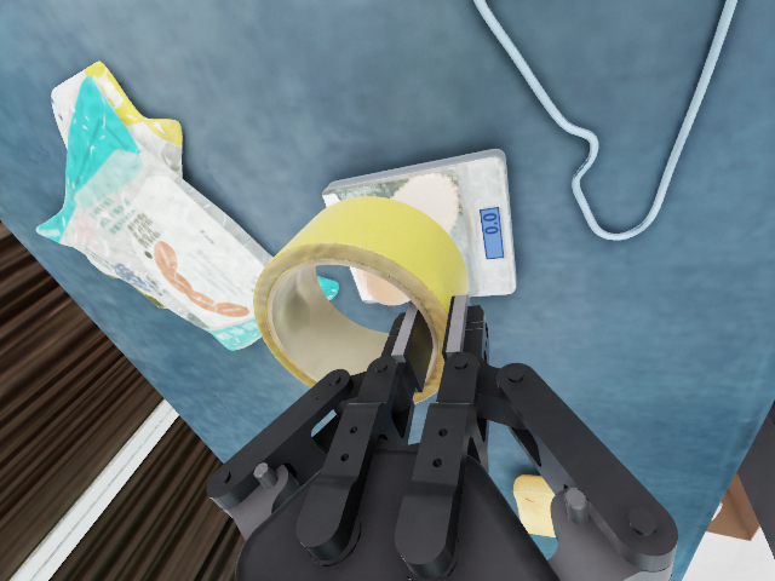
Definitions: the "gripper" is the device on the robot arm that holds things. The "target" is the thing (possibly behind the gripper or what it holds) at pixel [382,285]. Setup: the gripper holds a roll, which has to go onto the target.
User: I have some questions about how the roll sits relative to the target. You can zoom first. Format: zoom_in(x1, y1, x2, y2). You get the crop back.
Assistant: zoom_in(270, 140, 540, 410)
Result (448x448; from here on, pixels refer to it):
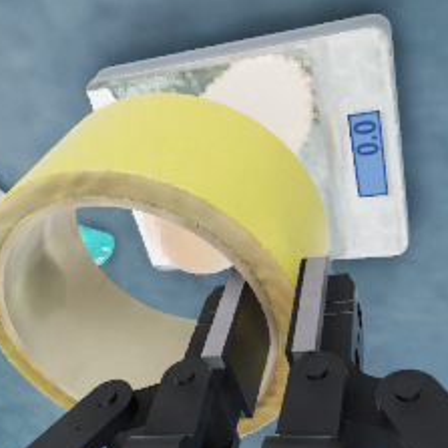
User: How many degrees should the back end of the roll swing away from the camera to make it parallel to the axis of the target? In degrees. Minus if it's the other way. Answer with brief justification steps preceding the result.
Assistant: Leading end at (182, 231)
50 mm back along its center line: (134, 322)
If it were straight, that would be at (136, 331)
The difference has a component of 6.9 px closer to the camera
At about 2.21 px/mm, that's 6.9 / 2.21 = 3.1 mm
Its back end leans asin(3.1 / 50) = 4° that way, so its leading end points farther from the camera
Final answer: +4
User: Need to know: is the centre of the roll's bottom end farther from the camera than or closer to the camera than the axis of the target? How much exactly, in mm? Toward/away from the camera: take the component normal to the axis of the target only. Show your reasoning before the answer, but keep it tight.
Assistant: Leading end at (182, 231), target at (186, 241)
Gap along the axis ≈ 12.2 mm
Pushed straight on, it lands at (191, 211)
Its miss has a component of 29.4 px closer to the camera
Scale that way ≈ 2.04 px/mm
Offset = 29.4 / 2.04 = 14.4 mm
Final answer: closer, 14.4 mm
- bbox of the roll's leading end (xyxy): [48, 92, 329, 340]
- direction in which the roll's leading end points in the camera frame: [0.27, -0.56, 0.79]
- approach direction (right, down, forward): [0.26, -0.61, 0.75]
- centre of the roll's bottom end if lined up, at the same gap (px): (177, 261)
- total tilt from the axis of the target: 4 degrees
